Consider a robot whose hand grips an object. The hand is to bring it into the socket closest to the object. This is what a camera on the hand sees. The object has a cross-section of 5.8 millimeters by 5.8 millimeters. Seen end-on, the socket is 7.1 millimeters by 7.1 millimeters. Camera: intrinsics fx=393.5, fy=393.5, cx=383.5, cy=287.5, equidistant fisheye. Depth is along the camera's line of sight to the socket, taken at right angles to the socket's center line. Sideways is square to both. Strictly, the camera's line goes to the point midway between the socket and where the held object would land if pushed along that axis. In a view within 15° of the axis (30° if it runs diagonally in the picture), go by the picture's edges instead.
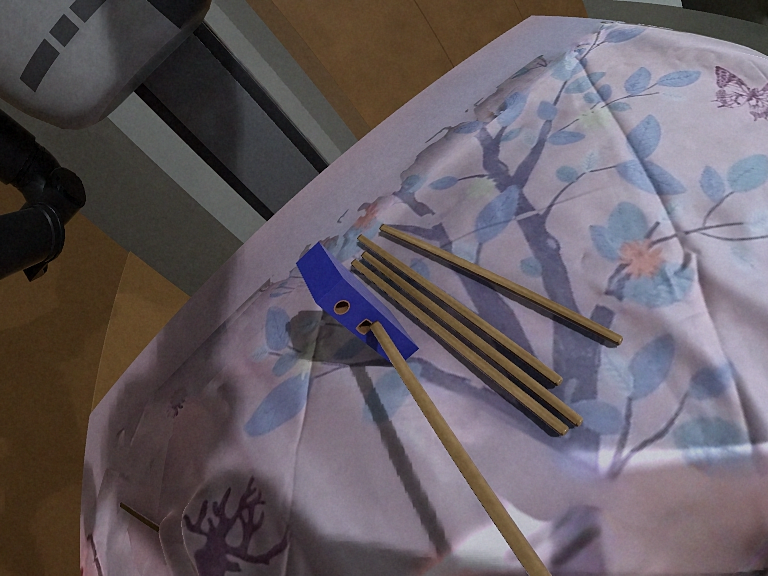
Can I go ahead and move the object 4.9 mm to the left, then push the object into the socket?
Not yet. Tilt the object's back end 4° away from the viewer, pivoting on its leading end. Twist it 8° anticlockwise, as seen from its back end. Then make that move, and guide it straight in.
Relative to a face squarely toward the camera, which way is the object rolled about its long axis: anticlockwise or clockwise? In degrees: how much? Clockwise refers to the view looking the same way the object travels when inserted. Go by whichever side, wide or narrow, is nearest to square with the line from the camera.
Unclear from this view: probably between 14° clockwise and 17° anticlockwise. I'd look again from closer, or from another side.
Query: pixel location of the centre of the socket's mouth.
[365, 326]
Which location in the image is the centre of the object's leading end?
[374, 325]
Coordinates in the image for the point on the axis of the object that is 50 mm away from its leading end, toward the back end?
[414, 387]
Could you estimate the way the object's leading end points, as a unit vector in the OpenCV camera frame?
[-0.36, -0.47, 0.81]
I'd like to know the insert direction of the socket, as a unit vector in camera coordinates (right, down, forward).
[-0.41, -0.51, 0.76]
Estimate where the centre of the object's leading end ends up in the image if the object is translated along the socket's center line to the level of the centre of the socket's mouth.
[373, 322]
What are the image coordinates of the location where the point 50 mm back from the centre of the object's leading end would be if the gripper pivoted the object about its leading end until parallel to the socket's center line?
[419, 389]
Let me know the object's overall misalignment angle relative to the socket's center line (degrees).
5°
